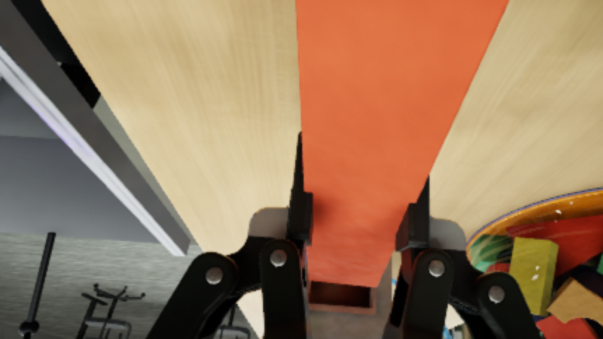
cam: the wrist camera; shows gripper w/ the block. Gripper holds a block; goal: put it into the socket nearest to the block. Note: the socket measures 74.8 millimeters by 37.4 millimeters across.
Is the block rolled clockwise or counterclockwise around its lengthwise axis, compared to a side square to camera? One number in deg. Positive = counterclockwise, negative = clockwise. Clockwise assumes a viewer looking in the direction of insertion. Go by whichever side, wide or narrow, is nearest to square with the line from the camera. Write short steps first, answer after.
Across its leading end, its midline runs from [317, 219] to [379, 226]
Square to the camera, that would run from [317, 217] to [379, 227]
So it's rolled about 4° counterclockwise
So: 4
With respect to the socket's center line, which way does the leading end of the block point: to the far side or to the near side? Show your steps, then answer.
If it were straight, the block would be seen about 26° from end-on
It's seen about 30° from end-on
Its back end leans 30 - 26 = 4° to the far side, so its leading end points to the near side
So: Near side
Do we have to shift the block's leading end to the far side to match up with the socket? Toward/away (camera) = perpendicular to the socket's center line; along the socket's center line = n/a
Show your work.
Leading end at [348, 222], socket at [344, 244]
Gap along the axis ≈ 19.1 mm
Pushed straight in, it lands at [346, 235]
Its miss has a component of 8.9 px to the far side
Scale that way ≈ 1.47 px/mm
Offset = 8.9 / 1.47 = 6.1 mm
So: No
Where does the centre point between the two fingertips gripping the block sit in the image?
[361, 142]
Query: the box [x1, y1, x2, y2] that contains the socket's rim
[307, 190, 375, 308]
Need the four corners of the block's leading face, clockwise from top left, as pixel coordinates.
[324, 169], [381, 175], [377, 287], [308, 280]
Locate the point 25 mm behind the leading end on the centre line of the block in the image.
[352, 199]
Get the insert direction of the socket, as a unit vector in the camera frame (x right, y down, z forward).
[-0.06, 0.49, 0.87]
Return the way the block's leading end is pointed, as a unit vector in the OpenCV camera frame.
[-0.08, 0.54, 0.84]
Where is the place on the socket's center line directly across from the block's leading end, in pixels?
[346, 231]
